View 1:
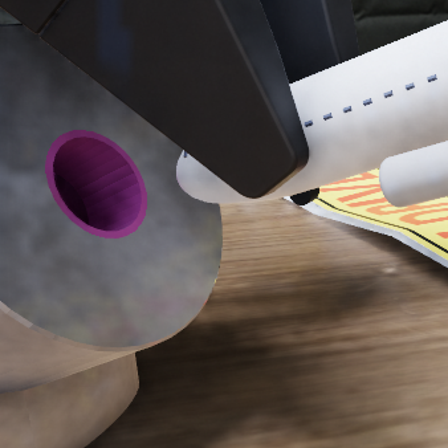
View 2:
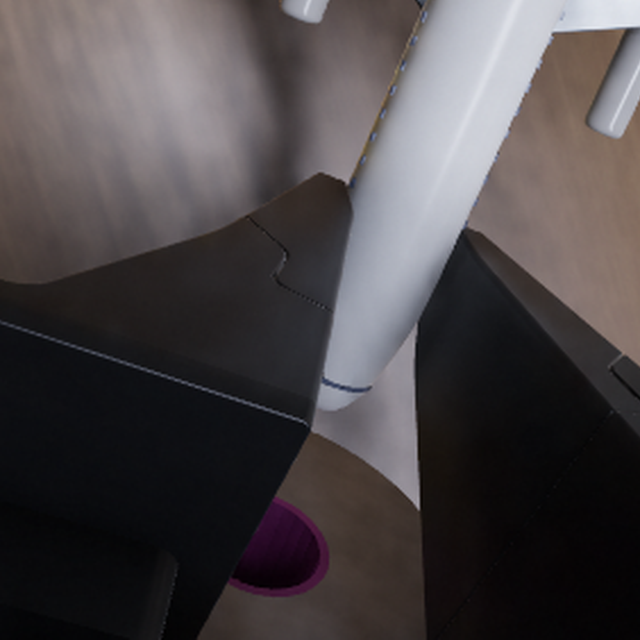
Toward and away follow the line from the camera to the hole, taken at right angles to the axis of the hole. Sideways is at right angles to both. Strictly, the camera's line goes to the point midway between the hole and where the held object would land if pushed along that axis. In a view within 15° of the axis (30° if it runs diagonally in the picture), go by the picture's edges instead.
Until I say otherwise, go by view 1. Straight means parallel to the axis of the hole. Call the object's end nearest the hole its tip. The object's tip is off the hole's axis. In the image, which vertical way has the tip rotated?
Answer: Up

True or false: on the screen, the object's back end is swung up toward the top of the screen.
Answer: False

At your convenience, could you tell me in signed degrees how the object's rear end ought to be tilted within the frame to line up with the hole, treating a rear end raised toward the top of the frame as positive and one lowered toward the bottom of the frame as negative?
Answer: +5°

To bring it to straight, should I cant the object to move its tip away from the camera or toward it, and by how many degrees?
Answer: Tip toward the camera, 2°

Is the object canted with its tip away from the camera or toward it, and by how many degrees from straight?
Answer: Tip away from the camera, 2°

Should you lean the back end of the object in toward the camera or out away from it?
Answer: away

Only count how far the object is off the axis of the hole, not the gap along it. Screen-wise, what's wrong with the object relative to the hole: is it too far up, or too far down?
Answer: It's too far down on the screen.

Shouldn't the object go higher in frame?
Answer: Yes

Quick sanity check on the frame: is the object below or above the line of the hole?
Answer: Below
